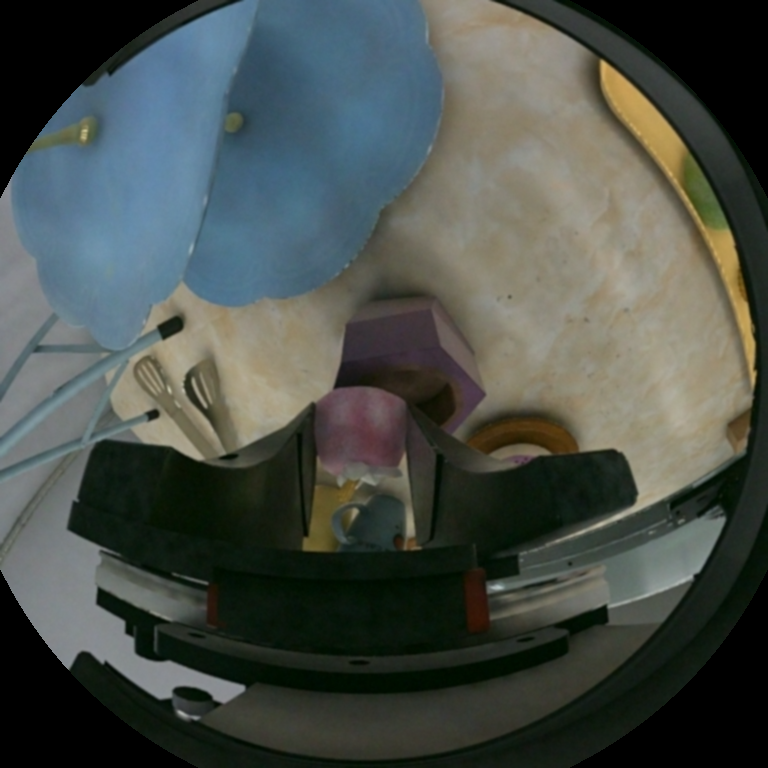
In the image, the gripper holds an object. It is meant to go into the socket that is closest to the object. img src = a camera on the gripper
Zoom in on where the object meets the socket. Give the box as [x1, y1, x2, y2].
[180, 220, 480, 520]
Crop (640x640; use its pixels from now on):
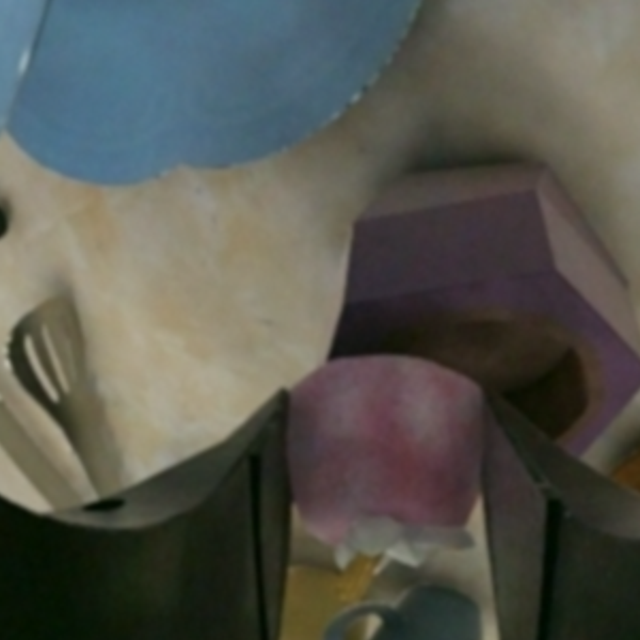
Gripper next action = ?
Tilt the object's back end 6 deg to the near side, pivoting on its leading end. Move the object 24 mm right. Then guide it straight in.
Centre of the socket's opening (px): (477, 402)
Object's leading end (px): (386, 413)
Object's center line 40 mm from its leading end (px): (383, 563)
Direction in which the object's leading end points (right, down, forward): [-0.02, -0.80, 0.59]
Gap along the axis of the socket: 4 mm
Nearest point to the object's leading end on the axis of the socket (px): (478, 414)
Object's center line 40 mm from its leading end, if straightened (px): (381, 557)
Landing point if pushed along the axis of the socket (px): (386, 401)
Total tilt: 6 deg
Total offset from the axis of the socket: 24 mm
